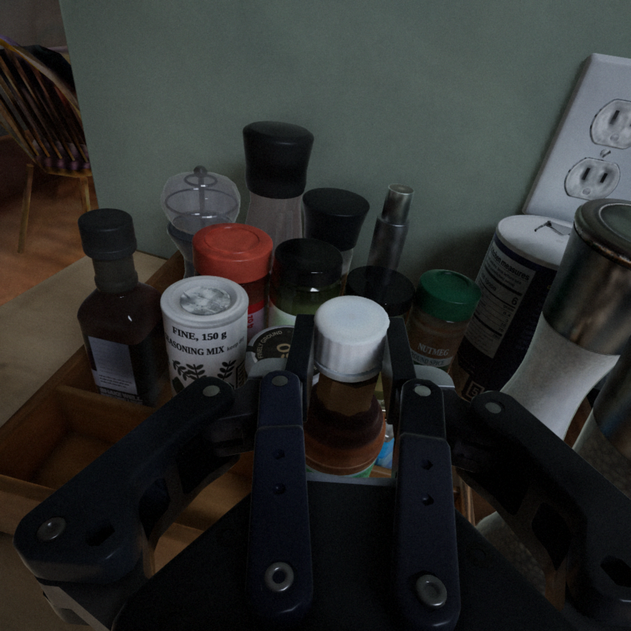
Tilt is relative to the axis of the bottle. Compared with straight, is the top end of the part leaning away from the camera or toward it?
Toward
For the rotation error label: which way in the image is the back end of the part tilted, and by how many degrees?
Left, 5.4°
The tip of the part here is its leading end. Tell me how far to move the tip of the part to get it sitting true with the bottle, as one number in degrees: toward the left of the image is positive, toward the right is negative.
5.4°
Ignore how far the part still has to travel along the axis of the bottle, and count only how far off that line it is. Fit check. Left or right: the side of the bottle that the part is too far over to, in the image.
Left
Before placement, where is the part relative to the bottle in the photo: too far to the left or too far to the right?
It's too far to the left.
